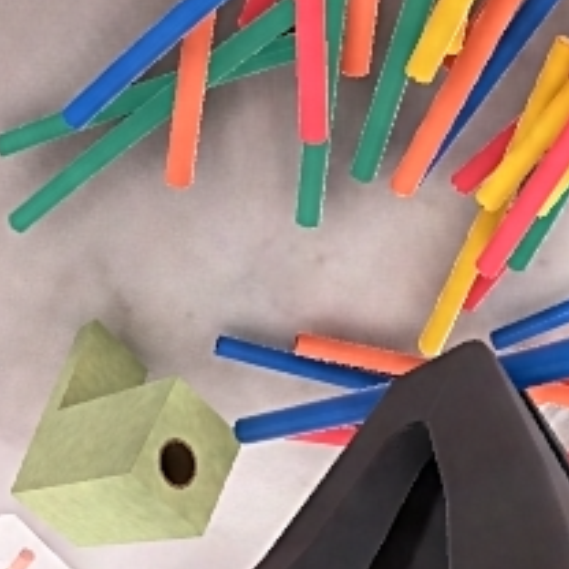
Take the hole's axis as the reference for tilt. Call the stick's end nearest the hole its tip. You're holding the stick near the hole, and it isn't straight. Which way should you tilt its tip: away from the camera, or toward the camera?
toward
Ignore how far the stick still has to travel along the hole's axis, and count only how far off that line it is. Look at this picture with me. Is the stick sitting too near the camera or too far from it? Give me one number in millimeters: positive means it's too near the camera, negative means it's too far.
-14 mm
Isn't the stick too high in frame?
Yes
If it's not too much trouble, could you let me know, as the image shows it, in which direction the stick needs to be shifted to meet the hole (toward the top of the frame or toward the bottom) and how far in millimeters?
Toward the bottom of the frame, 3 mm
